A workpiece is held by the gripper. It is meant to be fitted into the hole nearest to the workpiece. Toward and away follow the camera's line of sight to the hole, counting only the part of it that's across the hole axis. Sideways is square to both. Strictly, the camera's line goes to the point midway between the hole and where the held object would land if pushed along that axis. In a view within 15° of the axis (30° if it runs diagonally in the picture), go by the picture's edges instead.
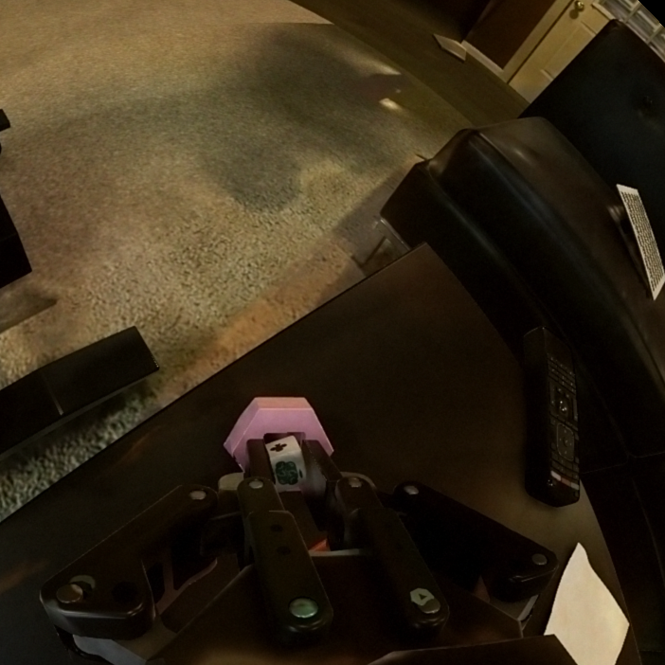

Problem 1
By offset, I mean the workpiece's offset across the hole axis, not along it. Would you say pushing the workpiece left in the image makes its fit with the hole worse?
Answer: Yes

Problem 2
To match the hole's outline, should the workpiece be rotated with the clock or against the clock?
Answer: with

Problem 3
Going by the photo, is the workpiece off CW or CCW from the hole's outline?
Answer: It's off 18° CCW.
